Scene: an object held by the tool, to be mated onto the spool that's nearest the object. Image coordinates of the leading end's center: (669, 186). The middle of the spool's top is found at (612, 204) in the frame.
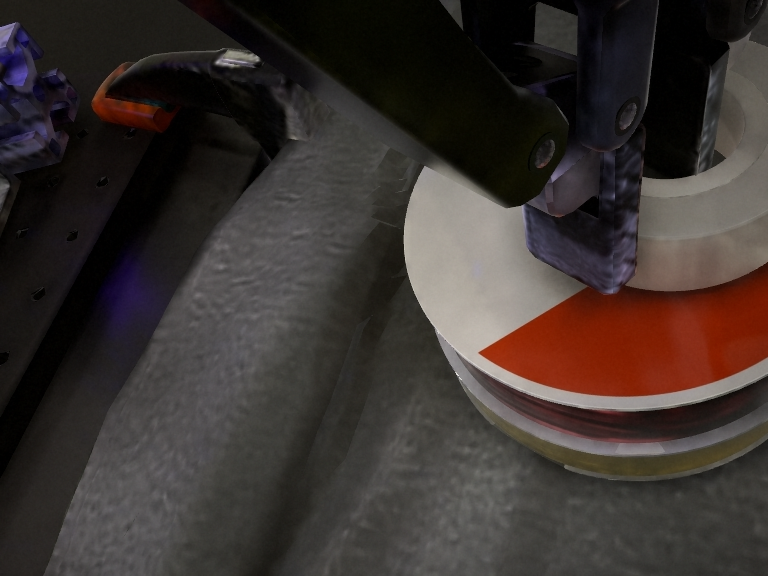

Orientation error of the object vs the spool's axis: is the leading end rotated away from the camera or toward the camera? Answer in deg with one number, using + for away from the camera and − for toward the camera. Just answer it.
1
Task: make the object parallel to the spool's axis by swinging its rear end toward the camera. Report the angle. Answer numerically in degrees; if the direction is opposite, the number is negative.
-1
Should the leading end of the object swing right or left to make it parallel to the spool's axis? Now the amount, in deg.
left, 1°
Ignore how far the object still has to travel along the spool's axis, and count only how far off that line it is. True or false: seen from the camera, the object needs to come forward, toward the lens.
True
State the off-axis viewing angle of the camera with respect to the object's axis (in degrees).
39°
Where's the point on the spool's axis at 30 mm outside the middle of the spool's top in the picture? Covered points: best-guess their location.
(607, 108)
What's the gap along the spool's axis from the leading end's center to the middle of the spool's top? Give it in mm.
2.8 mm
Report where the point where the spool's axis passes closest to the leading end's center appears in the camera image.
(612, 196)
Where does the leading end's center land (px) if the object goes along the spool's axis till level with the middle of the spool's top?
(668, 194)
